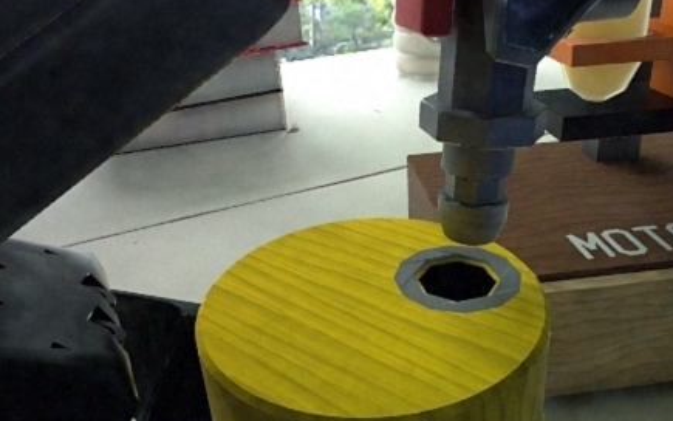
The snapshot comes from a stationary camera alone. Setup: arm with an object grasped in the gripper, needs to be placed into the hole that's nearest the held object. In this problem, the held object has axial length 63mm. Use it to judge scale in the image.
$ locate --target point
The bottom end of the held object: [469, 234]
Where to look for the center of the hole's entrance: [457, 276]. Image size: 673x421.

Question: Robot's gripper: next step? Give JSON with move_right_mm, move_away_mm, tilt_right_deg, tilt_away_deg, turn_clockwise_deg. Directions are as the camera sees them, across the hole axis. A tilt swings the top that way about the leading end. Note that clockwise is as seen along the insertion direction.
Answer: {"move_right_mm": -2.0, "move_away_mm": -3.1, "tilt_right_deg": -4, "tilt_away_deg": -2, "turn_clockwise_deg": 0}
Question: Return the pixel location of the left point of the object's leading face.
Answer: [440, 231]
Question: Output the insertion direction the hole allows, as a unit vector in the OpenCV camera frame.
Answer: [0.06, 0.91, 0.42]
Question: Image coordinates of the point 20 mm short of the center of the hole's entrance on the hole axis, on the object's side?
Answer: [458, 172]
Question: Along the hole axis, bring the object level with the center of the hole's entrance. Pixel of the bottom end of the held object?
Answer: [468, 267]
